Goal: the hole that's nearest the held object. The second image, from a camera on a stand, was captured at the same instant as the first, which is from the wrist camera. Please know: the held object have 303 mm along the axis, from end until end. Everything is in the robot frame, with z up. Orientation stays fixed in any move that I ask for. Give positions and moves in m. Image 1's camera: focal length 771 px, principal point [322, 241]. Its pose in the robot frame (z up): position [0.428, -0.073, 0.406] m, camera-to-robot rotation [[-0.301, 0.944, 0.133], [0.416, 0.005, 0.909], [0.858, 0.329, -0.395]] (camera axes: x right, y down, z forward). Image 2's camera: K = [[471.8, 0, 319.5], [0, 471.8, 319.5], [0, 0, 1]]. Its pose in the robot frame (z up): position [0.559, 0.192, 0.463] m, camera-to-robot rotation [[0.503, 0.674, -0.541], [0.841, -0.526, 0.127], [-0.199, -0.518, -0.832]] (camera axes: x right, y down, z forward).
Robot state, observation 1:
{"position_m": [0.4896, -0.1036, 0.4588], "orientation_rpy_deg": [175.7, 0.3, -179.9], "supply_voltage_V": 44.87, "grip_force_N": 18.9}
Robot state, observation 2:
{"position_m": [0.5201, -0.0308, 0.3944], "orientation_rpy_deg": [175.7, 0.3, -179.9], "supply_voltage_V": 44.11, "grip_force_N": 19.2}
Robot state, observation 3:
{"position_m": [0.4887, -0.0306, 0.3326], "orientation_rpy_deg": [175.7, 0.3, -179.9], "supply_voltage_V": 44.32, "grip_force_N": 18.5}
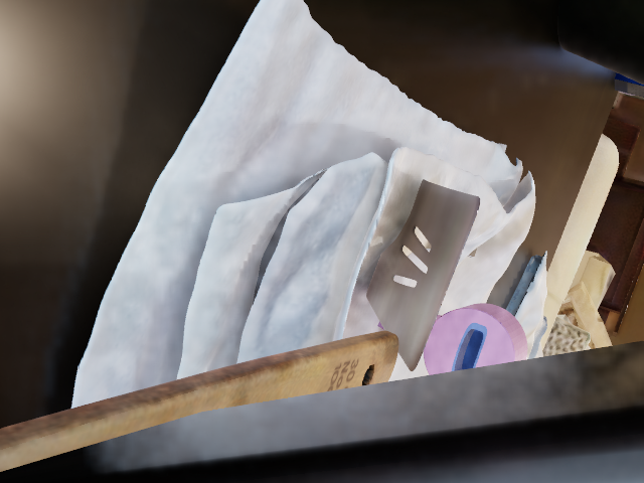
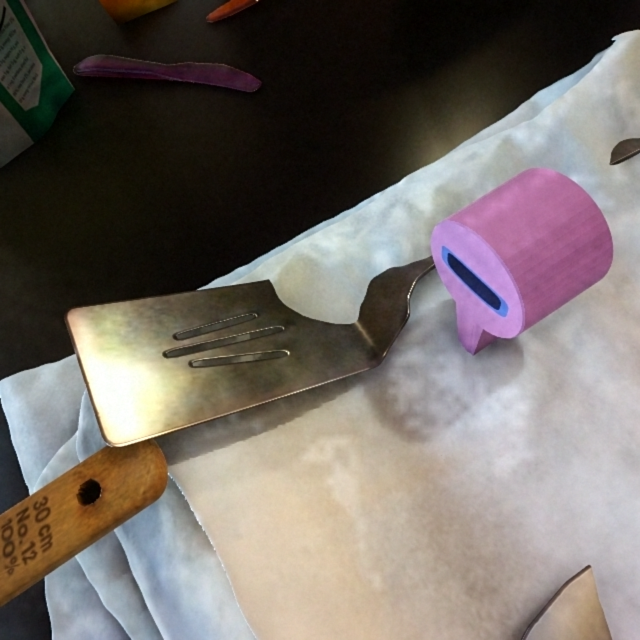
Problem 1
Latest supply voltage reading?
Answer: 44.32 V
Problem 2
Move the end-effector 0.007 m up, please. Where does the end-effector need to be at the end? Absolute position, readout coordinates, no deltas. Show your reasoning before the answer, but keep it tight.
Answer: Now at [0.4887, -0.0306, 0.3326]
Move by [0.0000, 0.0000, 0.0070]
x: 0.4887 + 0.0000 = 0.4887
y: -0.0306 + 0.0000 = -0.0306
z: 0.3326 + 0.0070 = 0.3396
Answer: [0.4887, -0.0306, 0.3396]
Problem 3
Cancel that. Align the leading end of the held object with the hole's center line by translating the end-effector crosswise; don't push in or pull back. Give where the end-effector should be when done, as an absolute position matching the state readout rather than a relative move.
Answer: [0.4984, -0.0306, 0.3364]
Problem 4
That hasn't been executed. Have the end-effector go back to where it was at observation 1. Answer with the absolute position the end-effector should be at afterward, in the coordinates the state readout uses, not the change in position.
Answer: [0.4896, -0.1036, 0.4588]
